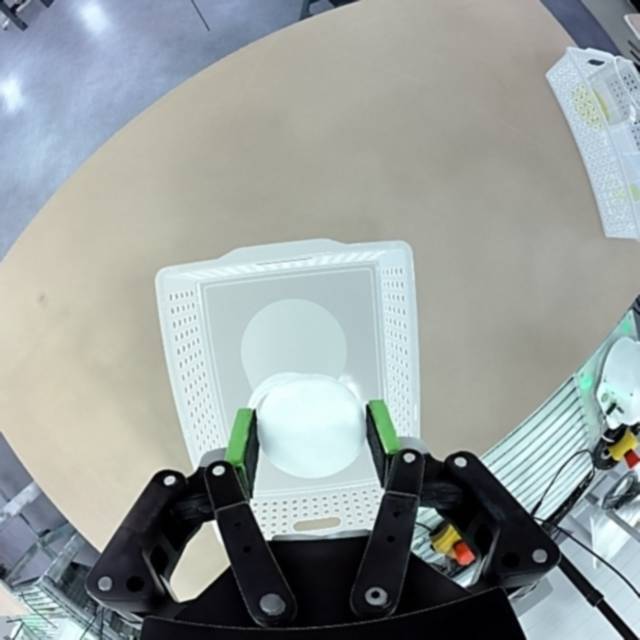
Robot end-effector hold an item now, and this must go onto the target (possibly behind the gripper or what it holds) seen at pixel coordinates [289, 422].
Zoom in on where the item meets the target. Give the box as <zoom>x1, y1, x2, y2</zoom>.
<zoom>210, 290, 420, 500</zoom>
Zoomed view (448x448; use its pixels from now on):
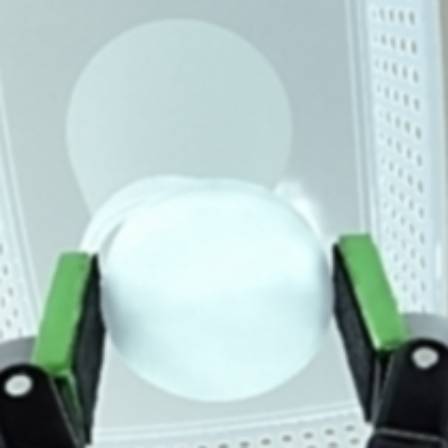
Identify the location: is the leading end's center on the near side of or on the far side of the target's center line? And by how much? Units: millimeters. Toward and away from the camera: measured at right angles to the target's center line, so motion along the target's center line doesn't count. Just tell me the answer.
0.3 mm to the near side
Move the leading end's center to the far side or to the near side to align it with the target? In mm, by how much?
0.3 mm to the far side
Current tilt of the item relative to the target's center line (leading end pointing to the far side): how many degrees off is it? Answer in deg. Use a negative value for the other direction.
0
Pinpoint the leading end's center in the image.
(216, 282)
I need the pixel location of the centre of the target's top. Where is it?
(169, 281)
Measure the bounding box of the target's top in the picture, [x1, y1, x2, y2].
[75, 192, 263, 361]
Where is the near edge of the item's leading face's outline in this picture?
(216, 177)
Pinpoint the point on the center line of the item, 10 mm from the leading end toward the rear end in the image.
(217, 300)
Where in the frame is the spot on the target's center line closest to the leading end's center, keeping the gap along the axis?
(169, 283)
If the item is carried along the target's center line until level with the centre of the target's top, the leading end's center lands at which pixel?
(216, 280)
